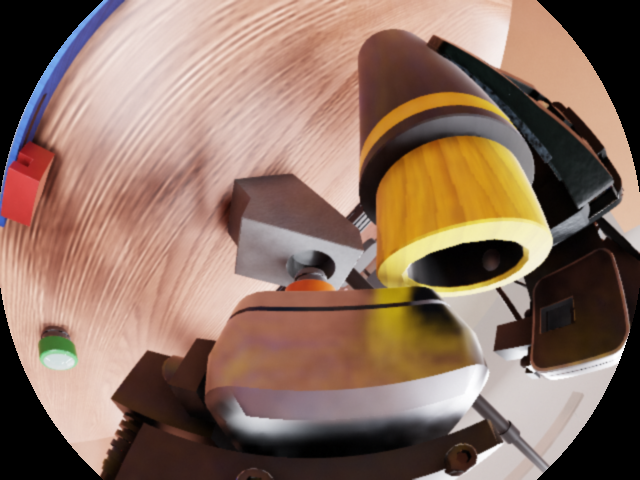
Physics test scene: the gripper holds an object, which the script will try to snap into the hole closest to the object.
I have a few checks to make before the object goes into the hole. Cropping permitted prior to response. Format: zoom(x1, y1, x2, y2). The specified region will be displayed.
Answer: zoom(250, 220, 350, 320)
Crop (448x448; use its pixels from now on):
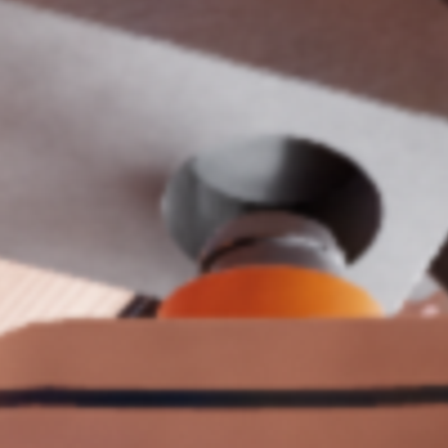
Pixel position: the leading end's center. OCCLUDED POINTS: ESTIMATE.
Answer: (272, 245)
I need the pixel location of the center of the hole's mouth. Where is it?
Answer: (272, 216)
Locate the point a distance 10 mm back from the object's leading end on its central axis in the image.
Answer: (271, 303)
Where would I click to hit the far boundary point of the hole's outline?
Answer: (270, 286)
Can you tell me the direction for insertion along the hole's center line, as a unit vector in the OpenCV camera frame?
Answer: [0.00, -0.64, 0.77]
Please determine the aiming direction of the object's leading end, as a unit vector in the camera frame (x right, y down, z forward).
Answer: [-0.01, -0.74, 0.67]
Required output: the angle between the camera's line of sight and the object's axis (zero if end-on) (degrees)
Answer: 56.9°
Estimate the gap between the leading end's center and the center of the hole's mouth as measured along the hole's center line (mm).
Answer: 5.7 mm
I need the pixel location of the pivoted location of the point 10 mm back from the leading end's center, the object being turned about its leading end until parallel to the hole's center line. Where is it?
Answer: (270, 298)
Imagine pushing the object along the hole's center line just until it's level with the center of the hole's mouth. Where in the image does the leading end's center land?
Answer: (273, 216)
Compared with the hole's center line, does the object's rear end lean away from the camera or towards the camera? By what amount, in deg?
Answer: Away, 8.4°
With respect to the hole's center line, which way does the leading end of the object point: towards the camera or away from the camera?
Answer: Towards
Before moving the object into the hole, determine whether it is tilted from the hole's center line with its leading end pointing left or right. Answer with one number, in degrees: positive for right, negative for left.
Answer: -0.9
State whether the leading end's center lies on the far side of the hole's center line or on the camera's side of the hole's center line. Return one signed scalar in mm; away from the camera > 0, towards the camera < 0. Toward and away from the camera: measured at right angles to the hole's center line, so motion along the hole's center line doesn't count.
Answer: 0.1
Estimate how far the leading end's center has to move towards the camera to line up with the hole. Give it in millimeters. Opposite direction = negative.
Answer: 0.1
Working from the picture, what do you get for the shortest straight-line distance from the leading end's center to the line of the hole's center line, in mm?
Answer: 0.1 mm
